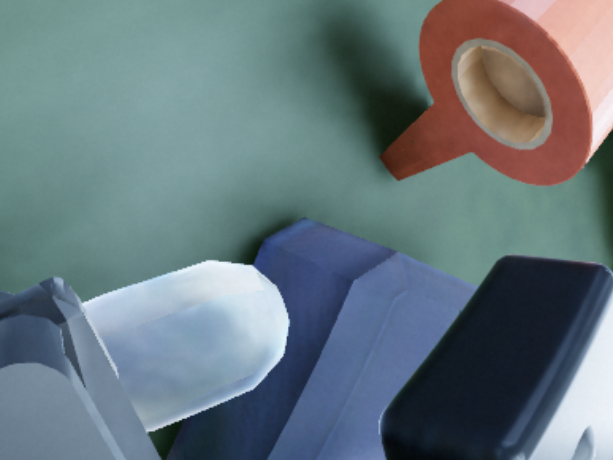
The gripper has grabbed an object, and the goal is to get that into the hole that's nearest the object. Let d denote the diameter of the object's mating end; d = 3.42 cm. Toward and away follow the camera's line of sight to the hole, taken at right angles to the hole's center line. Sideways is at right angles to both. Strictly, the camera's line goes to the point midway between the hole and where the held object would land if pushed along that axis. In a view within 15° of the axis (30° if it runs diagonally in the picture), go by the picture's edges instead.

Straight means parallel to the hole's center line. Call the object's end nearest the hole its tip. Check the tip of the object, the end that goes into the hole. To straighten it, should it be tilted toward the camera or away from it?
Away from it

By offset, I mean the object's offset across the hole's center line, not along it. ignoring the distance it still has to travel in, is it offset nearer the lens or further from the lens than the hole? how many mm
nearer the lens, 5 mm

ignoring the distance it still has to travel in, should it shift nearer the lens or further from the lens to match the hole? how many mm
further from the lens, 5 mm

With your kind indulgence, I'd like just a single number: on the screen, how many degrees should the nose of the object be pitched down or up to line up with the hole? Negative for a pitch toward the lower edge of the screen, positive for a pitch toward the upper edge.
+19°
